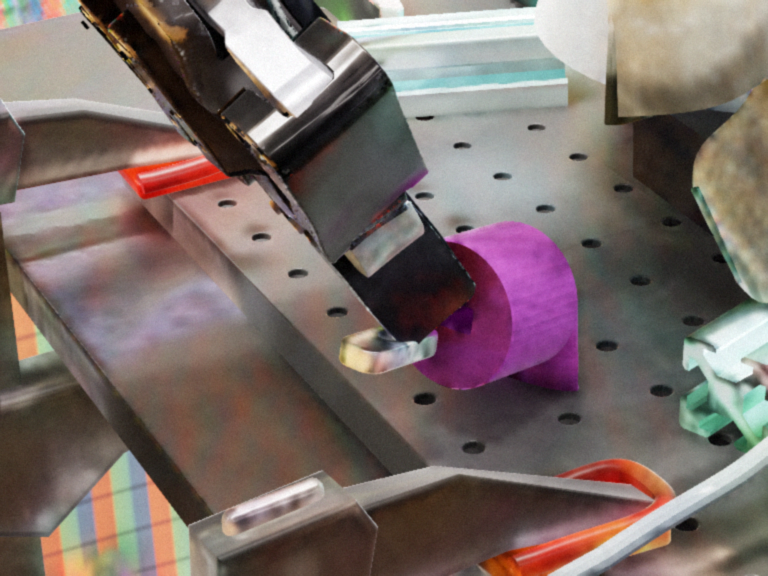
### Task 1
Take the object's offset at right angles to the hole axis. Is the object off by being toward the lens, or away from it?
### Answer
Away from the lens, 0.8 mm.
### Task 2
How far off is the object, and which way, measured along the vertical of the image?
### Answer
2.5 mm toward the bottom
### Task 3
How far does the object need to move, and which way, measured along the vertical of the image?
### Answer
2.5 mm toward the top
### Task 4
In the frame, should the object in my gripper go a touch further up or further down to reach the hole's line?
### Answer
up
